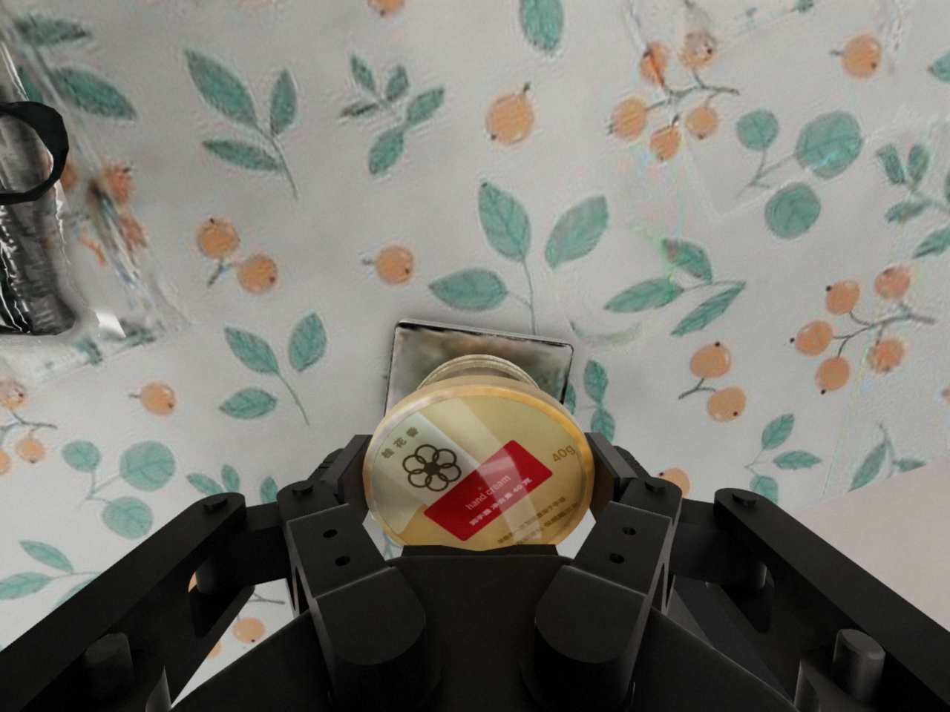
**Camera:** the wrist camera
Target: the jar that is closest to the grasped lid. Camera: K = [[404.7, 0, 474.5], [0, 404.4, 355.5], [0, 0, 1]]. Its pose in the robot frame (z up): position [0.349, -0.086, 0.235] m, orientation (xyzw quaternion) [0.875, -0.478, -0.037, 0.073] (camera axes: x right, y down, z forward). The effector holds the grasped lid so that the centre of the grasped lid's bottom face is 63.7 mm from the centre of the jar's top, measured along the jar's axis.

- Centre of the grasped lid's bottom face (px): [478, 473]
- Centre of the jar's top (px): [478, 433]
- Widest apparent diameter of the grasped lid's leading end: 223 px
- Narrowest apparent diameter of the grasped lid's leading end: 178 px
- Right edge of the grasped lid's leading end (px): [590, 470]
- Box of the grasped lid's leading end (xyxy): [367, 374, 590, 553]
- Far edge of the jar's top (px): [481, 500]
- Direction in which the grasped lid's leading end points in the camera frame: [0.00, -0.41, 0.91]
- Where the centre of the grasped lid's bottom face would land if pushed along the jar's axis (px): [476, 415]
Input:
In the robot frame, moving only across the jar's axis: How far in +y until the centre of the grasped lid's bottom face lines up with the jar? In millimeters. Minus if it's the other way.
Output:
-6
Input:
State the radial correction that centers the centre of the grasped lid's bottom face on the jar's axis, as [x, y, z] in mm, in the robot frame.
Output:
[-7.1, -5.7, 0.0]
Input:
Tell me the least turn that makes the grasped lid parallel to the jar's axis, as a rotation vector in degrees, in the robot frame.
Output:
[-8, 12, 0]
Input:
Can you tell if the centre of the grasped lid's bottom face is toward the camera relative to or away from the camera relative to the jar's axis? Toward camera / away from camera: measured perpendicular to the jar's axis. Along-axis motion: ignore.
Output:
Toward
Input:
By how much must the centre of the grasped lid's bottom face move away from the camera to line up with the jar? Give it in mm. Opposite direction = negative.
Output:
9
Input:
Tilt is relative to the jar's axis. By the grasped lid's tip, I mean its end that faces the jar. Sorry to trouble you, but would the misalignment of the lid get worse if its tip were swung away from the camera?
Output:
No
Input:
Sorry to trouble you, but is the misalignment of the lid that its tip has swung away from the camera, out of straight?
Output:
No
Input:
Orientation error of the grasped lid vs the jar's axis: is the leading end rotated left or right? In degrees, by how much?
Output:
1° right
